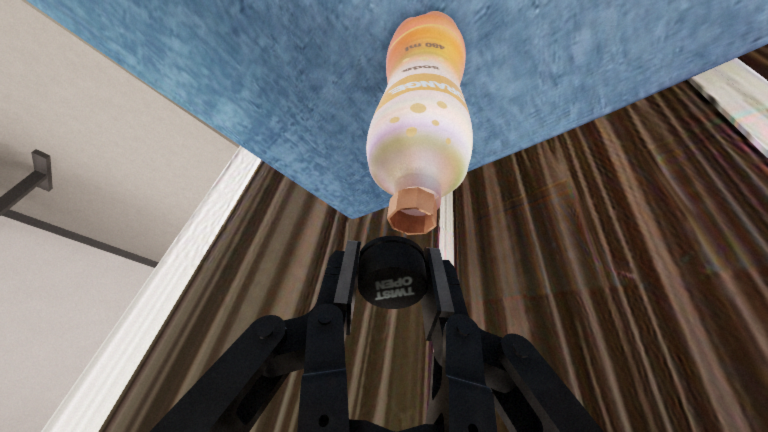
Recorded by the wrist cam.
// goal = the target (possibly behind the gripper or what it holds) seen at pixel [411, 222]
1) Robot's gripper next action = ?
Swing the grasped cap's rear end 7 degrees to the left and 19 degrees further from the camera, pivoting on its leading end. Shift the grasped cap 7.8 mm to the right and 1.4 mm further from the camera. Then push it straight on.
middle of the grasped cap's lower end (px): [391, 260]
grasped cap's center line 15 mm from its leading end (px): [391, 285]
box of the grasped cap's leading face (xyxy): [358, 235, 425, 282]
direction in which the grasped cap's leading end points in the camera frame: [0.02, -0.60, 0.80]
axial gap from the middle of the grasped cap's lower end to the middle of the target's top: 25.2 mm
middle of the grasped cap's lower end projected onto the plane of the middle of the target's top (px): [397, 219]
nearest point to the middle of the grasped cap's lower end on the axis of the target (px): [407, 264]
